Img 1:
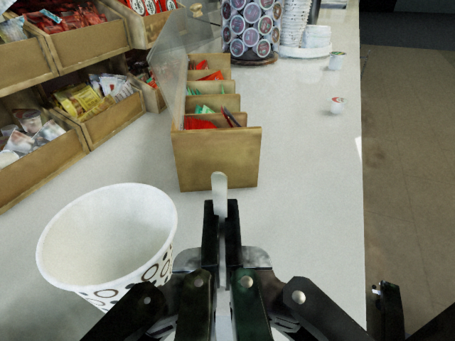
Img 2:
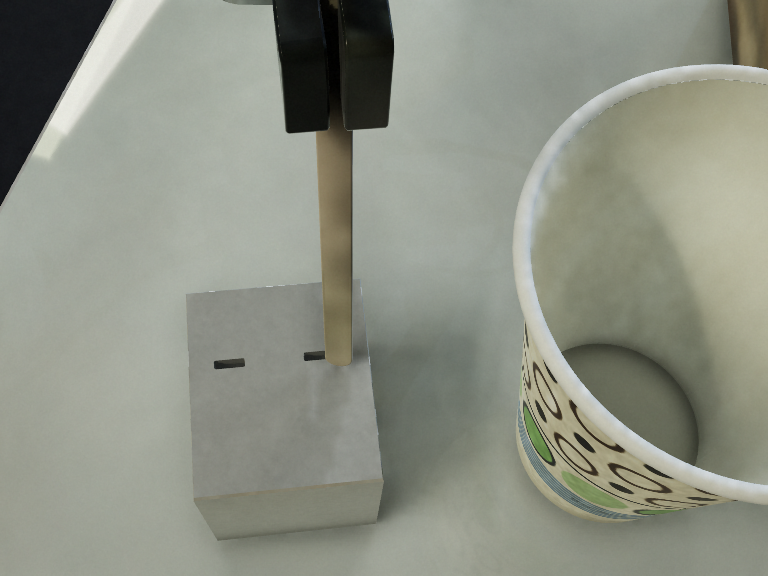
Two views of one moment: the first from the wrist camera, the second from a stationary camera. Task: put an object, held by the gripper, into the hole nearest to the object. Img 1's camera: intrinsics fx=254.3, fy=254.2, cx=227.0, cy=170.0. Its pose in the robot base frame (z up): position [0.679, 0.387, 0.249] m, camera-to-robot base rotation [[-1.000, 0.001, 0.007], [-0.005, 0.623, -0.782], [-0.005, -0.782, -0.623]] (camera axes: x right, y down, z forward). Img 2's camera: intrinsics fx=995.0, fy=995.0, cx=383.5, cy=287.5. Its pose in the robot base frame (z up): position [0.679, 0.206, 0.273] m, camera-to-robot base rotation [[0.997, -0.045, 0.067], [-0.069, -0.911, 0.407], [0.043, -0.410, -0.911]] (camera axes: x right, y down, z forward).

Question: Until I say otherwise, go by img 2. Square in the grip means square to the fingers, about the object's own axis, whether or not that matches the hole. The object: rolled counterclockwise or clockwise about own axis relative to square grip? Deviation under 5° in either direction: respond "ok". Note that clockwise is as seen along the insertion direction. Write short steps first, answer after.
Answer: Across its leading end, its midline runs from [327, 362] to [350, 365]
Square in the fingers, that would run from [327, 365] to [350, 362]
So it's rolled about 15° clockwise
So: clockwise

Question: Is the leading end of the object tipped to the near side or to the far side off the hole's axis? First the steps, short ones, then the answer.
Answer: If it were straight, the object would be seen about 20° from end-on
It's seen about 31° from end-on
Its top leans 31 - 20 = 11° to the far side, so its leading end points to the near side
So: near side

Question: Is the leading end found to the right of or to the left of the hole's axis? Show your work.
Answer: Leading end at [338, 364], hole at [318, 355]
Gap along the axis ≈ 0.6 mm
Pushed straight in, it lands at [338, 364]
Its miss has a component of 19.8 px right
Scale that way ≈ 4.21 px/mm
Offset = 19.8 / 4.21 = 4.7 mm
So: right

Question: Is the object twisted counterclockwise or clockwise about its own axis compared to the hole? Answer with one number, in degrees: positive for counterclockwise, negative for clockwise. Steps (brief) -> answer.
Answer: Across its leading end, its midline runs from [327, 362] to [350, 365]
Matched to the hole, that would run from [327, 365] to [350, 362]
So it's rolled about 15° clockwise
So: -15

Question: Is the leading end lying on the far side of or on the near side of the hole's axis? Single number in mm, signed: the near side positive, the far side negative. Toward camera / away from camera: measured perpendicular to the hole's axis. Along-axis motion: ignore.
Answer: 2.5

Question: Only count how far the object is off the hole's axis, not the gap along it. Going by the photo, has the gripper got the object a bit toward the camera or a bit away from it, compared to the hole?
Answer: A bit toward the camera, 2.5 mm.

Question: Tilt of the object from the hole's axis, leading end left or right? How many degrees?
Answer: 0°

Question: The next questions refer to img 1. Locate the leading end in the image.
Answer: [223, 285]

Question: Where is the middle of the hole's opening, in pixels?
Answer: [229, 289]

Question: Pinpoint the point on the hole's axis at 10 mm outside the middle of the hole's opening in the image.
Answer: [229, 282]

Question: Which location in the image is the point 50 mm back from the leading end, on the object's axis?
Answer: [222, 262]

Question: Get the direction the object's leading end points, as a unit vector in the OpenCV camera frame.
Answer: [0.00, 0.65, 0.76]

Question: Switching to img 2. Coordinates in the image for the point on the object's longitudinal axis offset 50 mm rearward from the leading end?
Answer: [336, 233]

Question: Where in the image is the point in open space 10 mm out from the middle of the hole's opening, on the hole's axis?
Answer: [318, 340]

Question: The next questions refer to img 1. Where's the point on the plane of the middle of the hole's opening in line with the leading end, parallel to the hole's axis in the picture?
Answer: [223, 286]

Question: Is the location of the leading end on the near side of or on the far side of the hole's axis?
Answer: far side
